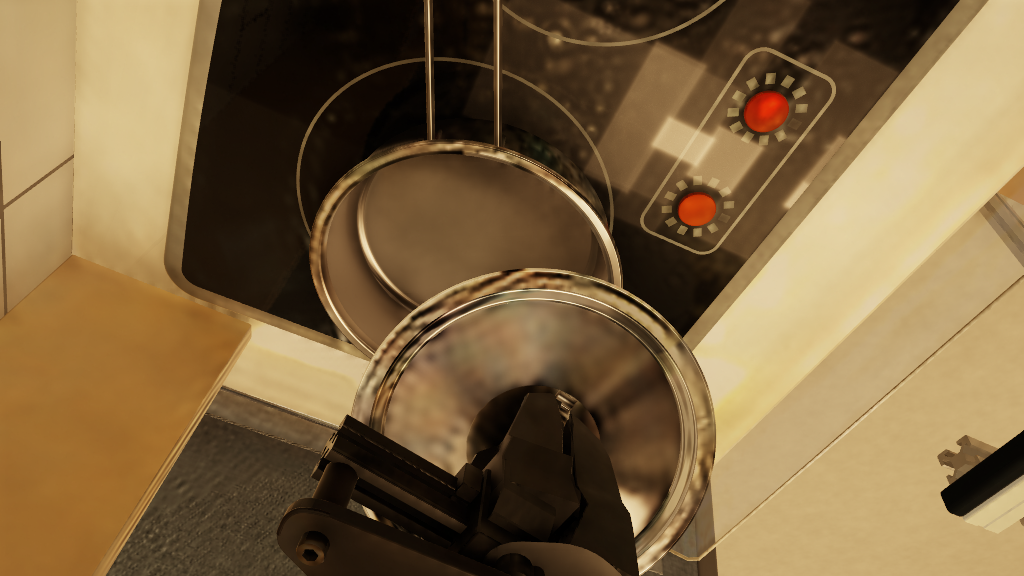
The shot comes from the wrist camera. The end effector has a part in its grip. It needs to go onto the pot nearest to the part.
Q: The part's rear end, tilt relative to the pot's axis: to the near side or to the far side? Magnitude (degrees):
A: Near side, 26.3 degrees

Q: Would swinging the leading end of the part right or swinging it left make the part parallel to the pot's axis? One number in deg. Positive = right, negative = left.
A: 3.5

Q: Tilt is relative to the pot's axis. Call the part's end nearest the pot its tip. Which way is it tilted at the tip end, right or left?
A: left

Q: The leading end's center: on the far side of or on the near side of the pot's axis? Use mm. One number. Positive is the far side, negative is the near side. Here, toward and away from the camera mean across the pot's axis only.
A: 15

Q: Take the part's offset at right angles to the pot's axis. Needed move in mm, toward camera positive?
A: 15 mm

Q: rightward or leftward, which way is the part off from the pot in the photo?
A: rightward

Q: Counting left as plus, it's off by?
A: -29 mm
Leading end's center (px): [532, 444]
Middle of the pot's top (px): [463, 286]
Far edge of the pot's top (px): [448, 394]
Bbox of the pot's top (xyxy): [308, 141, 622, 397]
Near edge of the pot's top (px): [483, 143]
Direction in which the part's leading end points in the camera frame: [-0.02, -0.21, 0.98]
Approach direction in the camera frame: [0.12, -0.61, 0.79]
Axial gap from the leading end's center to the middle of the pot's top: 44 mm
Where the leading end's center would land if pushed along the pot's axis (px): [545, 338]
